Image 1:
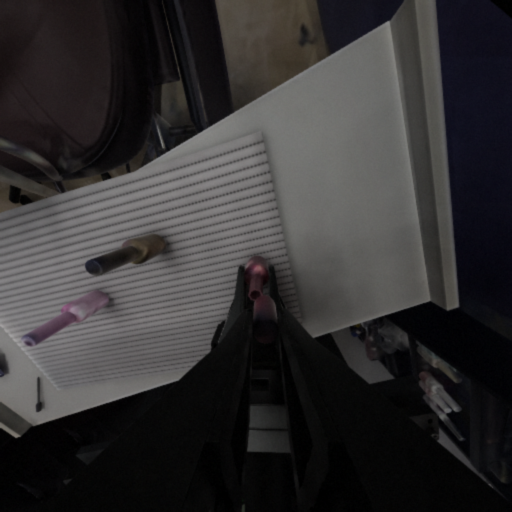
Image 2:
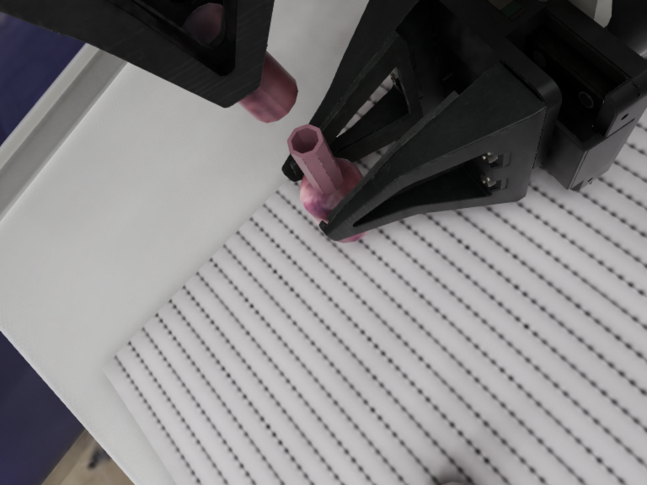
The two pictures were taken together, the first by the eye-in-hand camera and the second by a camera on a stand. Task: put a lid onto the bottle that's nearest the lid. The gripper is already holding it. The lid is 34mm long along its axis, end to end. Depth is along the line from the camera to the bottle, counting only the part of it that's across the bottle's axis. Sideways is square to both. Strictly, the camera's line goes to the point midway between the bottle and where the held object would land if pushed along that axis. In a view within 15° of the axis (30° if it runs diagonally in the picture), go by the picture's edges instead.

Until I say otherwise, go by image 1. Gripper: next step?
Tilt the lid's tail end 11° away from the camera, pivoting on its leading end. Move the lid 7.2 mm left and 1.1 mm away from the camera. Then push it straight on.

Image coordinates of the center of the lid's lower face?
(264, 305)

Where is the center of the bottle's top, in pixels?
(255, 295)

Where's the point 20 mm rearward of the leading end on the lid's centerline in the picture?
(265, 319)

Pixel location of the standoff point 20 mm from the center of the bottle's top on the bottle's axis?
(254, 310)

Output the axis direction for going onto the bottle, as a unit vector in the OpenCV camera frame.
[0.03, -0.31, 0.95]

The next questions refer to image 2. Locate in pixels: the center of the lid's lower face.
(275, 99)

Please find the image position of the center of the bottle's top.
(304, 140)

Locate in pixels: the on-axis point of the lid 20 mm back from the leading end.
(235, 61)

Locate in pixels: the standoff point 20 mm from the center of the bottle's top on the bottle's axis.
(283, 103)

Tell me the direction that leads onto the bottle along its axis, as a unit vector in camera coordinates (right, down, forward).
[0.26, 0.31, 0.91]

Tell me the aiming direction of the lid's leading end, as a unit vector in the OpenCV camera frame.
[0.42, 0.20, 0.89]

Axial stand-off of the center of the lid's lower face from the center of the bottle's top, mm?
15.4 mm

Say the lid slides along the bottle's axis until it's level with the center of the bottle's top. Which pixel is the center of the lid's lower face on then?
(292, 127)

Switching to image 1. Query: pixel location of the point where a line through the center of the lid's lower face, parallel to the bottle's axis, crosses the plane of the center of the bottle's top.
(264, 294)
